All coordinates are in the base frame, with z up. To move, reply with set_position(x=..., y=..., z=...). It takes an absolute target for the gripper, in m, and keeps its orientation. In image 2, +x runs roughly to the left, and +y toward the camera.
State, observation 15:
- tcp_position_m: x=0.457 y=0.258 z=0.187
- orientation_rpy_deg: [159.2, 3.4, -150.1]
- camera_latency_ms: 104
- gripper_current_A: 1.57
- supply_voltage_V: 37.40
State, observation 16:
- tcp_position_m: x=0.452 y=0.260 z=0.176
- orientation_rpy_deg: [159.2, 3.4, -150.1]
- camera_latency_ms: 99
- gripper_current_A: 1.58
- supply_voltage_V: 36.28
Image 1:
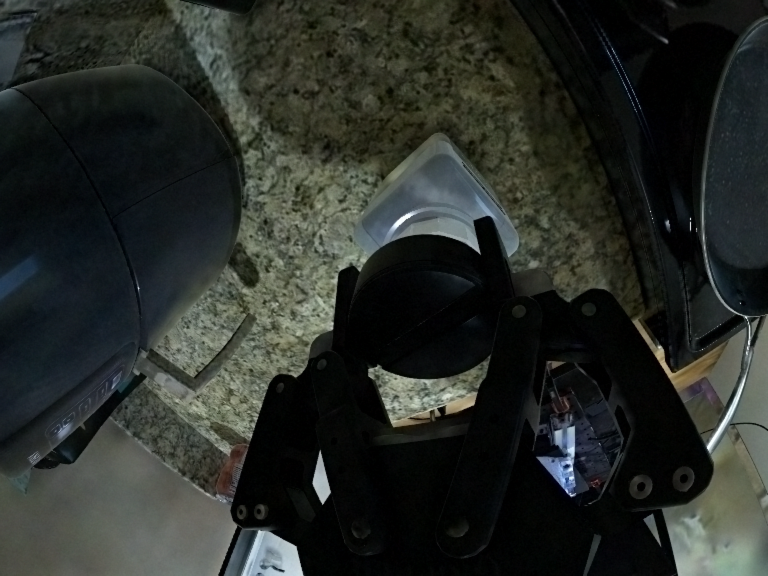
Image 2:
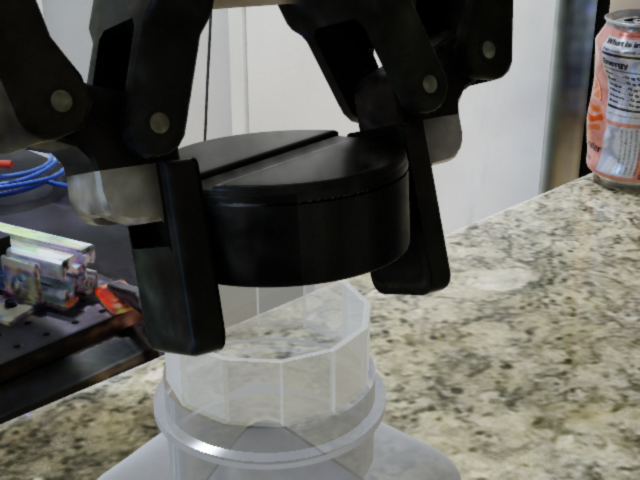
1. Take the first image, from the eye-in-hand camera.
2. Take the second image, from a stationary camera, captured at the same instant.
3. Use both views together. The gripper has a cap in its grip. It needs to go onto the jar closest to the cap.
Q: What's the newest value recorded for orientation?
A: [159.2, 3.4, -150.1]

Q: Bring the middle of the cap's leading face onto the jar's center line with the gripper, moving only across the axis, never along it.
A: set_position(x=0.456, y=0.256, z=0.176)
